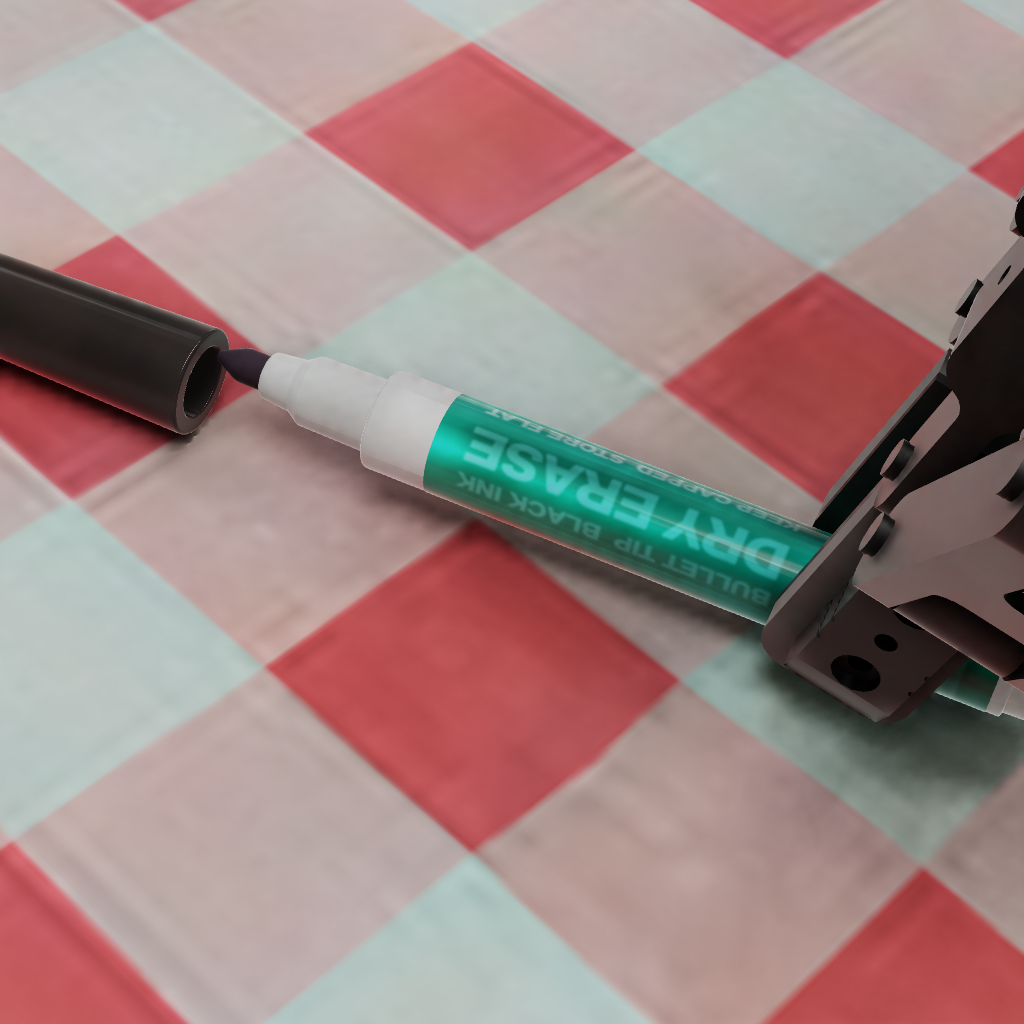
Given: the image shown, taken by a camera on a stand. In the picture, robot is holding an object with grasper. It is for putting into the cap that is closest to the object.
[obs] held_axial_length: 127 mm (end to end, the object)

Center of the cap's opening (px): (202, 382)
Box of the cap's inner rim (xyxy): [183, 347, 221, 417]
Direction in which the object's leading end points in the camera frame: [-0.91, -0.36, 0.21]

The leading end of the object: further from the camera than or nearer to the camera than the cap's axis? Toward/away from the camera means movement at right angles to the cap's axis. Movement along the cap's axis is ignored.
Nearer

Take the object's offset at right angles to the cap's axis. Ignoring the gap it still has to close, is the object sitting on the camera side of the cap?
Yes
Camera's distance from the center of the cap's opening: 32.6 cm
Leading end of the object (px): (218, 355)

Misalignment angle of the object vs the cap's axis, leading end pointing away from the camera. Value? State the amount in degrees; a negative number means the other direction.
-1
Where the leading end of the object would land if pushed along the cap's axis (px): (207, 350)
